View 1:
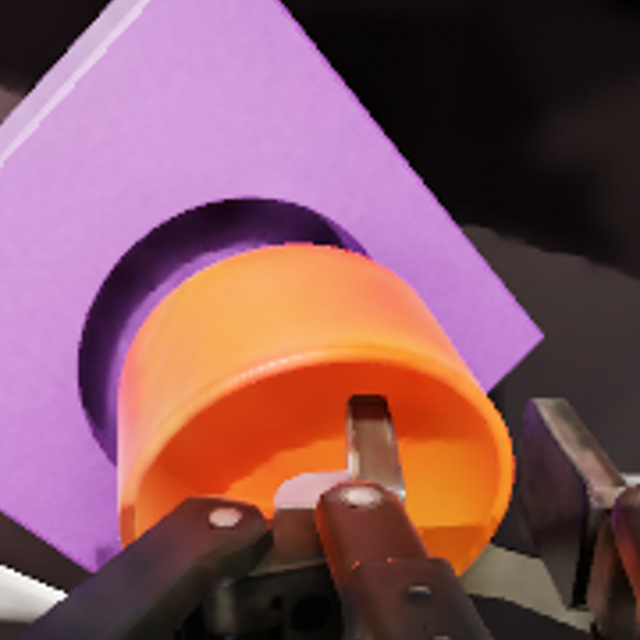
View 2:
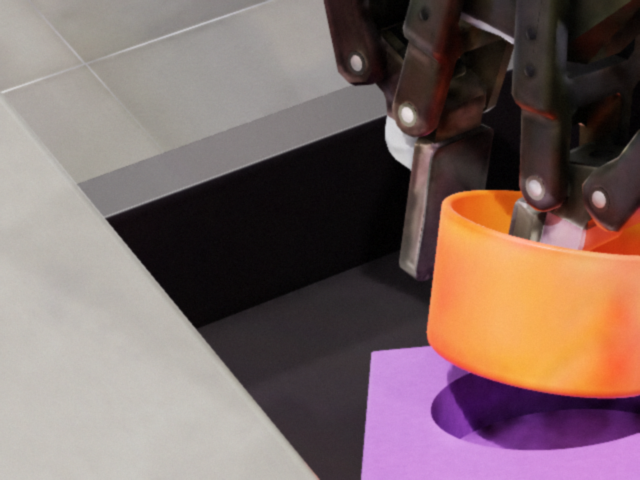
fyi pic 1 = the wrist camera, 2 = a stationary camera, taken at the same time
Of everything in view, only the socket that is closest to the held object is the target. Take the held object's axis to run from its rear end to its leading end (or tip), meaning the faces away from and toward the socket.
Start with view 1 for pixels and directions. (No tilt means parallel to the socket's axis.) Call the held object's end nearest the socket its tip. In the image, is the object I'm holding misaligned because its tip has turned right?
Yes

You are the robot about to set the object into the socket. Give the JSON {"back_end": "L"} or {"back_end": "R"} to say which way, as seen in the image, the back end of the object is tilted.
{"back_end": "L"}

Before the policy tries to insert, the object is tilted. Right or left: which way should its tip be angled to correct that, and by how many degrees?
Left, 7 degrees

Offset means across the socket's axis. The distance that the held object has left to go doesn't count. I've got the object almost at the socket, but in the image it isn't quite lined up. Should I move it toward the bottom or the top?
top

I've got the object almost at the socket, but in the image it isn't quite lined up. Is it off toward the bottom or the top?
bottom

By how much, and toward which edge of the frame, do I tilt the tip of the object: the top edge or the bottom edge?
14° toward the bottom edge

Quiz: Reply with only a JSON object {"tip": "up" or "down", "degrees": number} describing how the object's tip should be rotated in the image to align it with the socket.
{"tip": "down", "degrees": 14}

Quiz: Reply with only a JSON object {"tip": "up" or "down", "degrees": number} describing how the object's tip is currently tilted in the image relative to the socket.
{"tip": "up", "degrees": 14}

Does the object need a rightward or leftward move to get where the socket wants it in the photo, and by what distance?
Leftward, 4.5 mm

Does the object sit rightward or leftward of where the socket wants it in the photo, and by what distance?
Rightward, 4.5 mm
